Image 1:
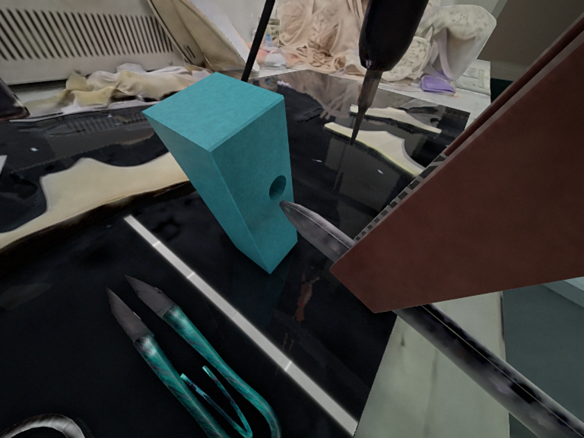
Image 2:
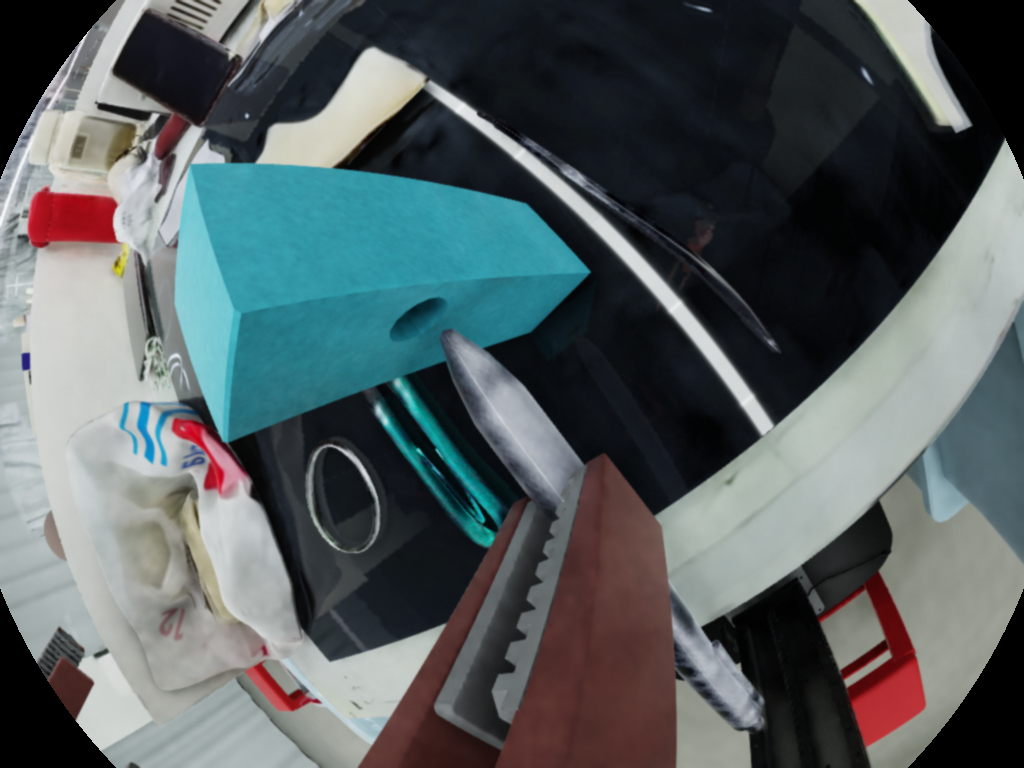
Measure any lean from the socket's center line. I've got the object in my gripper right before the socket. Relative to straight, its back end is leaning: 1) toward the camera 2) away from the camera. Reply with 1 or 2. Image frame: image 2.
2
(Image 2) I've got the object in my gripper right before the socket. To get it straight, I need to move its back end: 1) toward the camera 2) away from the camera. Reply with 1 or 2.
1
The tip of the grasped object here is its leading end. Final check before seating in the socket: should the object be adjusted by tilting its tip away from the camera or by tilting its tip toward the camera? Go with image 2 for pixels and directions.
It should be adjusted by tilting its tip 7° away from the camera.
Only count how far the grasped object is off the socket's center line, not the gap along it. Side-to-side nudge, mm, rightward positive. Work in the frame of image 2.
-2.2 mm
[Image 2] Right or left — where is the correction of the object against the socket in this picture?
Left
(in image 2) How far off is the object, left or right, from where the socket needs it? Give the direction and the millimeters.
2.2 mm right
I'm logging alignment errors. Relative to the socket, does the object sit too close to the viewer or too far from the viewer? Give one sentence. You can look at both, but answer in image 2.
It sits too far from the viewer.
